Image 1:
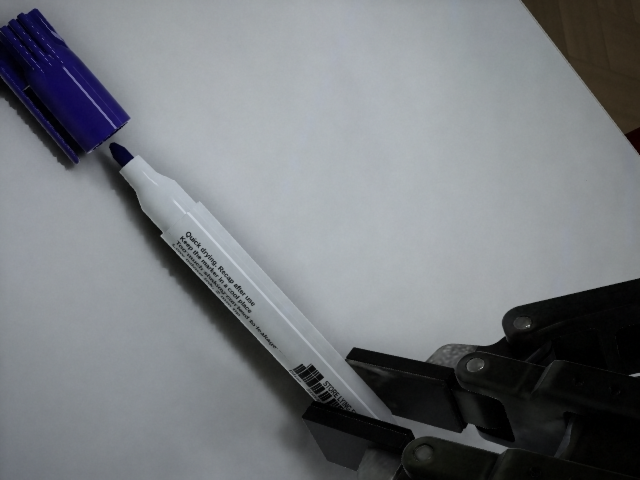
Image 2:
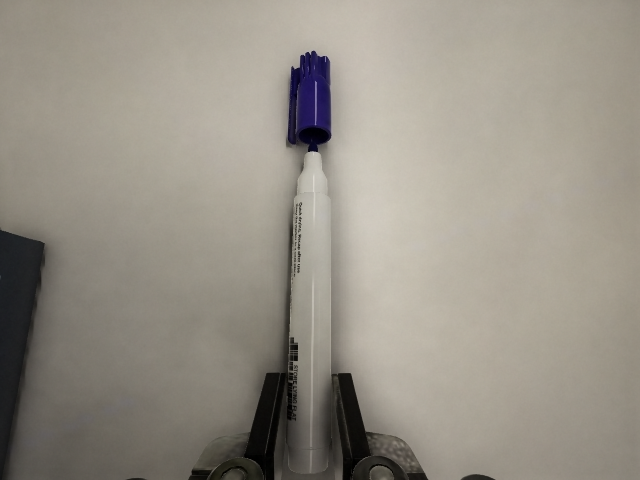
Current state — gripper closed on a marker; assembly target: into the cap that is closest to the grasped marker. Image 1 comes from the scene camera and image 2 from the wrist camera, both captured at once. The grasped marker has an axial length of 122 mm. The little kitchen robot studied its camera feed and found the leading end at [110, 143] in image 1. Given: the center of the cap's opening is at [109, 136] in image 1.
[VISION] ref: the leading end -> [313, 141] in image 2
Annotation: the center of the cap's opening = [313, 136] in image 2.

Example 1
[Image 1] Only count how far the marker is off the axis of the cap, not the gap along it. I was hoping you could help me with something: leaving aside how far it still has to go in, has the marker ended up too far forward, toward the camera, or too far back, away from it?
back
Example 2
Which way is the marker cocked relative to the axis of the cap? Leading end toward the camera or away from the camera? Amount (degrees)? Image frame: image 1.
5° away
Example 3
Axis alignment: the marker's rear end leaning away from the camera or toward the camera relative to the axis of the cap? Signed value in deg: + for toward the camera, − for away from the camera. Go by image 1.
5
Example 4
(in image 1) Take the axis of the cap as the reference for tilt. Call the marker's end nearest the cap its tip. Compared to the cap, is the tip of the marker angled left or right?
Left.
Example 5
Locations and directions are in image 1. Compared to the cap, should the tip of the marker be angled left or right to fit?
Right.
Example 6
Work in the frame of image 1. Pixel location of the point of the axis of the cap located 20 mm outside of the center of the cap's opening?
[157, 191]
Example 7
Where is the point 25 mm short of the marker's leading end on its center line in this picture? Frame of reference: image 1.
[171, 209]
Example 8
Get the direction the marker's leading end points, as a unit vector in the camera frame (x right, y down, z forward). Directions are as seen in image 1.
[-0.66, -0.74, -0.17]
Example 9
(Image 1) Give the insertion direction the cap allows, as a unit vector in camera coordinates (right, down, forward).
[-0.61, -0.76, -0.24]
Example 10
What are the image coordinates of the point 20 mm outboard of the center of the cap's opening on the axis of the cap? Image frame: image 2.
[313, 178]
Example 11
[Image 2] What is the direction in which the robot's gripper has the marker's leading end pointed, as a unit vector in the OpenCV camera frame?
[0.01, -0.95, 0.32]
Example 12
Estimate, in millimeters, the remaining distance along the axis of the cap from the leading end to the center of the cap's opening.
1.5 mm
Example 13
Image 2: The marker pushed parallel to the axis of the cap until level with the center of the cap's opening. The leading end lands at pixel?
[313, 138]
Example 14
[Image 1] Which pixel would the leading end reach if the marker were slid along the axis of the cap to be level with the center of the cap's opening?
[106, 139]
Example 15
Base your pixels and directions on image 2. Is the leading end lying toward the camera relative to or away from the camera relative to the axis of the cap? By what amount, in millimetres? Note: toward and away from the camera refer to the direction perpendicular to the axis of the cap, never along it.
2.0 mm away
